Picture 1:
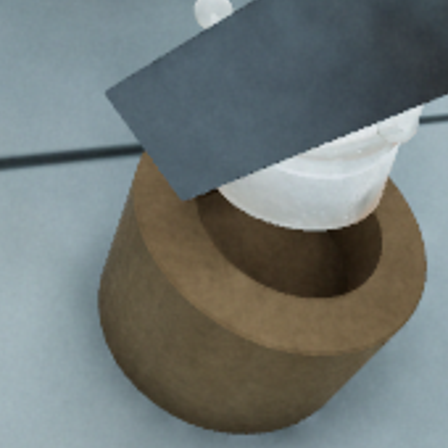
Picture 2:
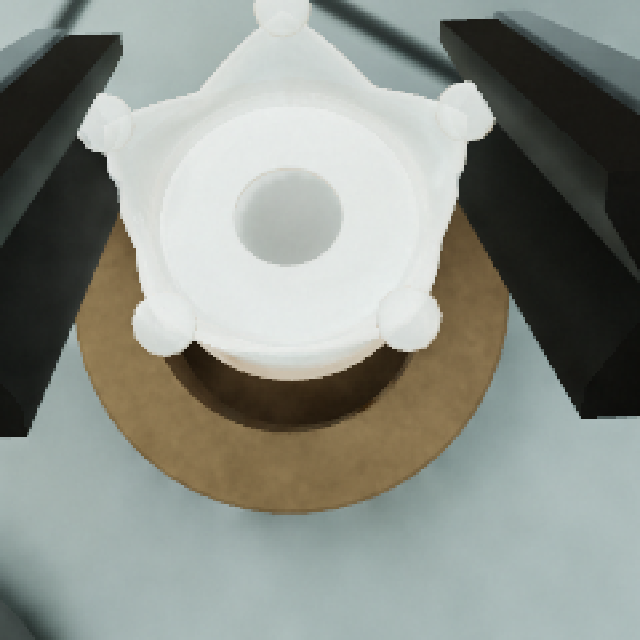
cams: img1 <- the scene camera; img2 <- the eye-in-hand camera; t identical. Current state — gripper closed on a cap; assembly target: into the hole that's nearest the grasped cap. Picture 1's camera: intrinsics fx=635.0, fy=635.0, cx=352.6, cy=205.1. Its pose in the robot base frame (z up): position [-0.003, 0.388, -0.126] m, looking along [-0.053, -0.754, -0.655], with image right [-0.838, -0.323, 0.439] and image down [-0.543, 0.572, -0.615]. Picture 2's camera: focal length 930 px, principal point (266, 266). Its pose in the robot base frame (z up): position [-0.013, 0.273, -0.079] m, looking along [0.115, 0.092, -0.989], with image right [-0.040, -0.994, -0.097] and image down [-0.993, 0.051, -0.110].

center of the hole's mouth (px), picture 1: (294, 212)
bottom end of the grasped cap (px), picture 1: (297, 171)
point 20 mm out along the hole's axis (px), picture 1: (330, 153)
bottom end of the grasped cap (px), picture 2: (291, 255)
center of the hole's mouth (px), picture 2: (286, 290)
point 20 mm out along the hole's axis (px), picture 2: (275, 278)
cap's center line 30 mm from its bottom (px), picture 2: (283, 165)
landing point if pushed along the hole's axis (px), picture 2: (295, 262)
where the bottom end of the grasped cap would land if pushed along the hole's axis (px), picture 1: (281, 197)

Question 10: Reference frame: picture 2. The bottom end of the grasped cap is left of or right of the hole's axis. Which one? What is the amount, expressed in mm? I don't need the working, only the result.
right, 1.5 mm

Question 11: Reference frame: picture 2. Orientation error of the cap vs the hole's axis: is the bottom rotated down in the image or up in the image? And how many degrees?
down, 14°

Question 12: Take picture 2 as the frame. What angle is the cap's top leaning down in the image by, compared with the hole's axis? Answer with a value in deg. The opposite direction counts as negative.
-14

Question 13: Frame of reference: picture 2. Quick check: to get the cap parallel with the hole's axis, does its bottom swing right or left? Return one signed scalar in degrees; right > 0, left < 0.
2

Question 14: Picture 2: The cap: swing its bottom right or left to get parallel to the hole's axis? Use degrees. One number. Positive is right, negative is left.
2

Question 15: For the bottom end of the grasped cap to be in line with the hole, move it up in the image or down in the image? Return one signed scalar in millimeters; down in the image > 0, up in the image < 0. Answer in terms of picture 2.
4.4

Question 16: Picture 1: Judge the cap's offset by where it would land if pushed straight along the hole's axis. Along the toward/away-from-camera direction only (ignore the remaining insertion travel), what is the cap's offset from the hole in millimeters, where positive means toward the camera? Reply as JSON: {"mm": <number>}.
{"mm": -1.9}

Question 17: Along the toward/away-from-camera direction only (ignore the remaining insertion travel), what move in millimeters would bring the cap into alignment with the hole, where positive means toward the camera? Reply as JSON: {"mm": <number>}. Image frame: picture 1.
{"mm": 1.9}
